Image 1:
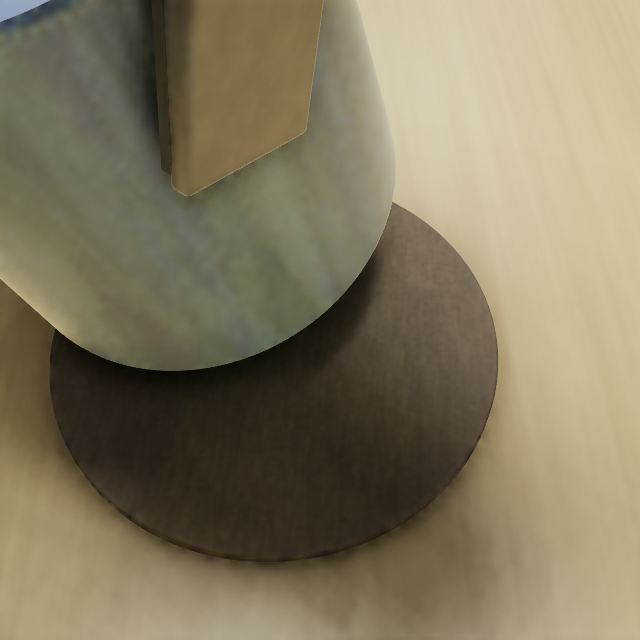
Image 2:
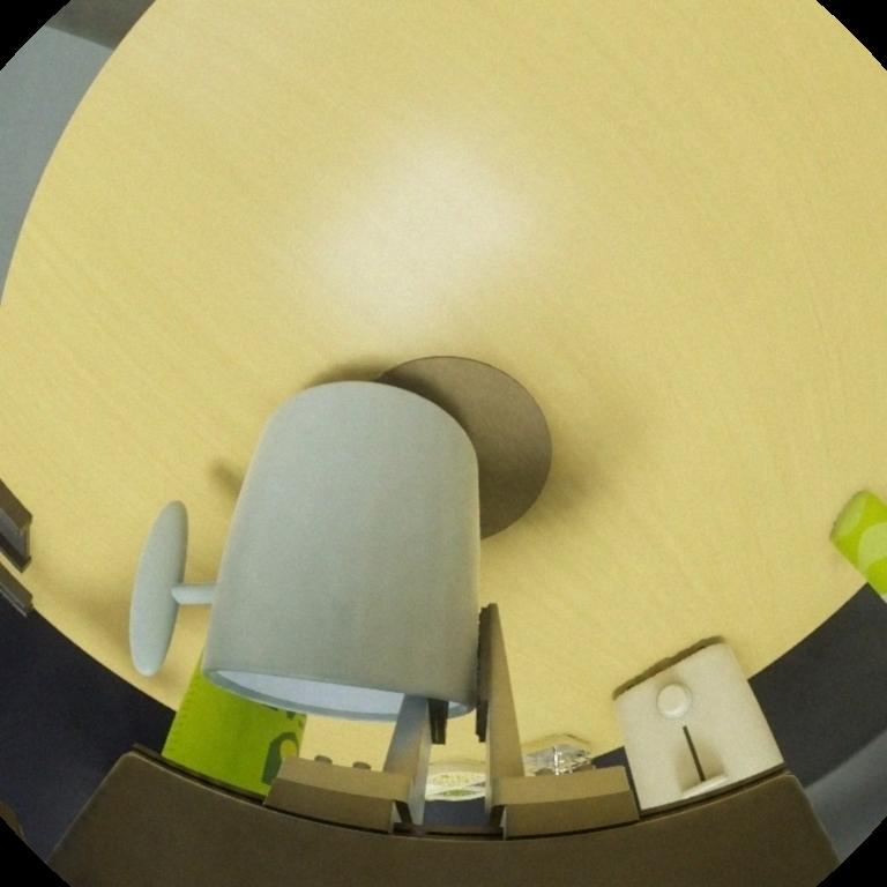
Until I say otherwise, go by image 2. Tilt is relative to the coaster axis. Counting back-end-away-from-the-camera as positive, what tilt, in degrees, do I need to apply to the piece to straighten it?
-16 degrees
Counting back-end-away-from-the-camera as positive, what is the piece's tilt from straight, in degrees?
16 degrees
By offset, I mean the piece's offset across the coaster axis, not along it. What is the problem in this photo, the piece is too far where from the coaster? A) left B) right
A
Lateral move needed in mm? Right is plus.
33.0 mm
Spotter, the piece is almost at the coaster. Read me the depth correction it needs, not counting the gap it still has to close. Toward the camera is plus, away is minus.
-4.8 mm
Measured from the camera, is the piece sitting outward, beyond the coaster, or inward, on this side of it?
Inward
